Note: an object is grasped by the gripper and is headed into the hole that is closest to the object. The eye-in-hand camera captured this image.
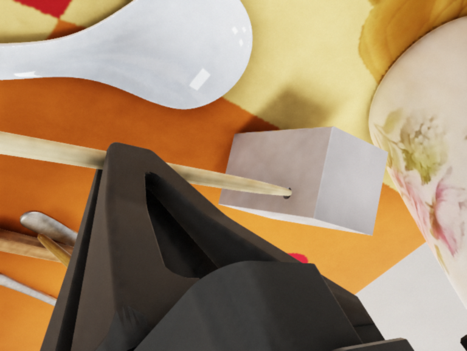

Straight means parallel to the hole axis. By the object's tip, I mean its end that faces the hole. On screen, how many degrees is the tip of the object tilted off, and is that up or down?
5°, up

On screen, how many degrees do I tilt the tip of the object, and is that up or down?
5°, down

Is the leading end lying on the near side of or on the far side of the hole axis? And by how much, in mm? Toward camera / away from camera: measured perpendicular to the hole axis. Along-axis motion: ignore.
near side, 5 mm

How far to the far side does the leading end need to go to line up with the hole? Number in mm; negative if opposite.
+5

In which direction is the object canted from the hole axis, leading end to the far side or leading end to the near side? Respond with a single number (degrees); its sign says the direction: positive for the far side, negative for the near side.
+9

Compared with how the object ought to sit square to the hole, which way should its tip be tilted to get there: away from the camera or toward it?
Toward it
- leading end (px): (290, 192)
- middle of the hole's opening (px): (287, 193)
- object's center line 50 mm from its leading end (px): (198, 177)
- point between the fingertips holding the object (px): (125, 157)
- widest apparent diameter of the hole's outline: 12 px
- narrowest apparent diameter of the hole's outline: 8 px
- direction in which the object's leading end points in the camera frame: [0.71, 0.13, 0.69]
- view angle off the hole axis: 48°
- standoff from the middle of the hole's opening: 3 mm
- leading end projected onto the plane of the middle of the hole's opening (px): (295, 194)
